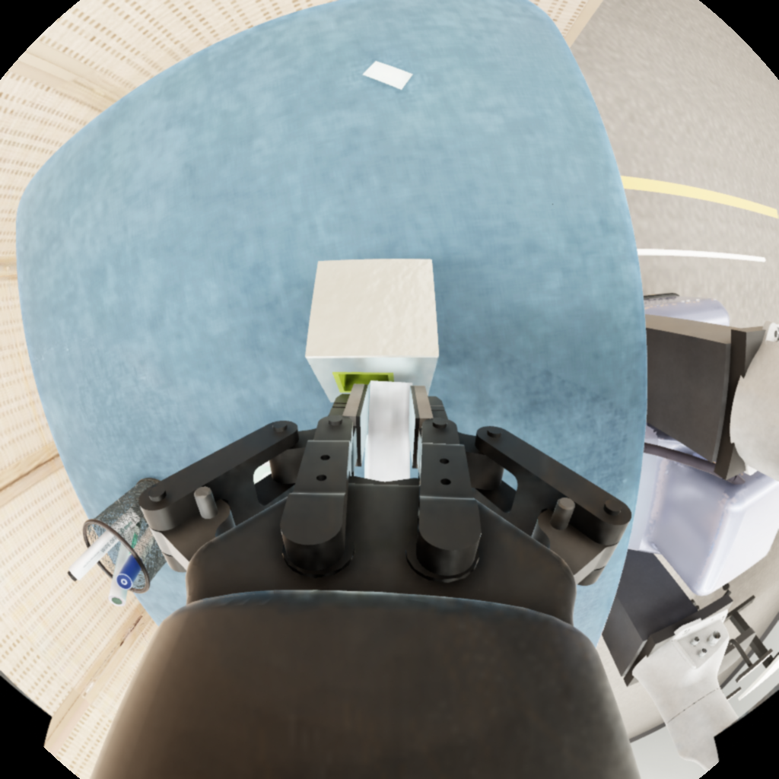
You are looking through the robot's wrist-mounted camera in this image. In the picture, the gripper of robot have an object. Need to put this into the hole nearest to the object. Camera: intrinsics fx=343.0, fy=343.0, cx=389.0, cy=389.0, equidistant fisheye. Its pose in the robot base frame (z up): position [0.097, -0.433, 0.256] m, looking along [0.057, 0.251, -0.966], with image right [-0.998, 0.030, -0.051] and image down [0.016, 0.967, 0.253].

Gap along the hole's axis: 2.2 mm
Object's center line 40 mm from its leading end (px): (388, 468)
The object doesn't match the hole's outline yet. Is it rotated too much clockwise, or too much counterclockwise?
It's rotated too much clockwise.
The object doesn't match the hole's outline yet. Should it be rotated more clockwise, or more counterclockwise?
It should be rotated more counterclockwise.
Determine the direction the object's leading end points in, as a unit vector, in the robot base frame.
[0.00, -0.82, -0.58]
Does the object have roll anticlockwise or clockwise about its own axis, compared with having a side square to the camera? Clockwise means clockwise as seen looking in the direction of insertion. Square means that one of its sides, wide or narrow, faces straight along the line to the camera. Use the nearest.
Clockwise
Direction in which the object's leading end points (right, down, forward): [0.00, -0.94, 0.35]
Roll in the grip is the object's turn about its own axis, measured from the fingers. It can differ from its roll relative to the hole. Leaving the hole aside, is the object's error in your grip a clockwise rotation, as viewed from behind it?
Yes
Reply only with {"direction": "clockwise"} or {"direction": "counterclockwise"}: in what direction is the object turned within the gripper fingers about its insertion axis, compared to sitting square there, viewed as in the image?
{"direction": "clockwise"}
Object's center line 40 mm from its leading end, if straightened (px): (388, 468)
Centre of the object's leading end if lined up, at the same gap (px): (364, 387)
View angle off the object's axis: 69°
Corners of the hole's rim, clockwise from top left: (337, 374), (388, 374), (389, 391), (344, 391)
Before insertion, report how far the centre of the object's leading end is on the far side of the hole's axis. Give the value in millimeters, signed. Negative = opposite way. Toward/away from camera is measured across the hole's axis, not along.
-2.4
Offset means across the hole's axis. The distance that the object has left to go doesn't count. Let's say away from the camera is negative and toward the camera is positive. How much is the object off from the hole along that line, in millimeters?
+2.4 mm
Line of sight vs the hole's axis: 69°
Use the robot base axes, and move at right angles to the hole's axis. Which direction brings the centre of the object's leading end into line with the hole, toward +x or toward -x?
+x
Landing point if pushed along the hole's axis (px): (388, 382)
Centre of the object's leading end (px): (388, 386)
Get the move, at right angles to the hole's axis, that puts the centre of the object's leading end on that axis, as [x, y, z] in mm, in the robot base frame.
[11.8, 0.7, -1.0]
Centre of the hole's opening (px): (364, 383)
